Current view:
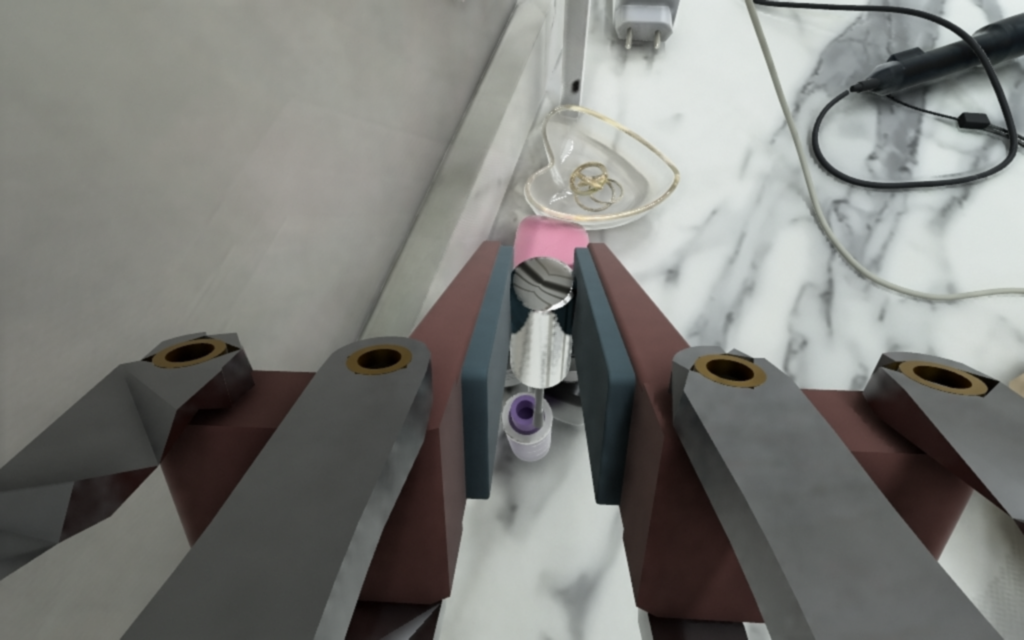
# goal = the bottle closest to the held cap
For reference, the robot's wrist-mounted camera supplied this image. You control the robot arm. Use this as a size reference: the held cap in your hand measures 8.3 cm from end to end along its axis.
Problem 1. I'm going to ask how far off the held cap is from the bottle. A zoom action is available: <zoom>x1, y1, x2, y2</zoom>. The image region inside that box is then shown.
<zoom>480, 370, 580, 470</zoom>
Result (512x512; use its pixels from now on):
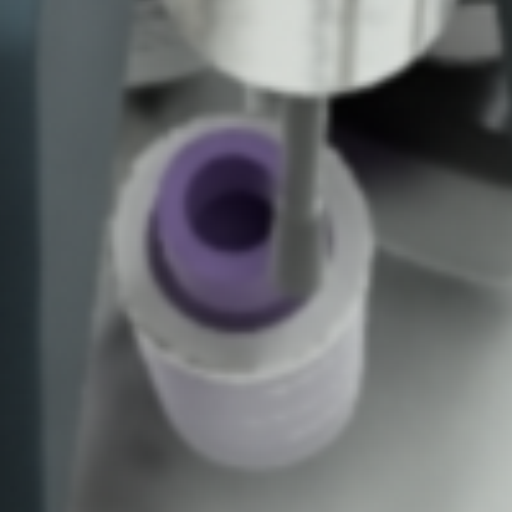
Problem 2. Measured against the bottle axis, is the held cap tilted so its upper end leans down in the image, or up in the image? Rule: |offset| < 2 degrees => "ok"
up
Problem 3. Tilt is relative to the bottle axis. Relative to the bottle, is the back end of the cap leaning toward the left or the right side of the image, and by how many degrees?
Toward the right side, 2 degrees
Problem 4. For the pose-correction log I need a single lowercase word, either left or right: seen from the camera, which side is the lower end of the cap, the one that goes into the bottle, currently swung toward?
left
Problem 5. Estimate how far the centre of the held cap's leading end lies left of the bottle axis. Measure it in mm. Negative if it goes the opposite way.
-5
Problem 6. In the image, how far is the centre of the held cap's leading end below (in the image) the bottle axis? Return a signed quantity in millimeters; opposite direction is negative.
+5
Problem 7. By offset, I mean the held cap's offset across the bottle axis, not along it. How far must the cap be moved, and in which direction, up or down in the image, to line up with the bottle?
5 mm up
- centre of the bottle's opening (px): (233,203)
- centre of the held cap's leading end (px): (297,272)
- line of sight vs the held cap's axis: 20 degrees
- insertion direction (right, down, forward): [0.06, 0.42, 0.91]
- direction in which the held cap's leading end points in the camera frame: [0.04, 0.54, 0.84]
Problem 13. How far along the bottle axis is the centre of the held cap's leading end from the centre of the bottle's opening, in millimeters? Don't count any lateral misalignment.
Can't tell exactly from nearly end-on: probably 0 to 8 mm. A look from the side would settle it.
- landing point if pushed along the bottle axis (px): (298,277)
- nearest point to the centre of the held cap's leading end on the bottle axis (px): (232,197)
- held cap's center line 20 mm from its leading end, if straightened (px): (293,201)
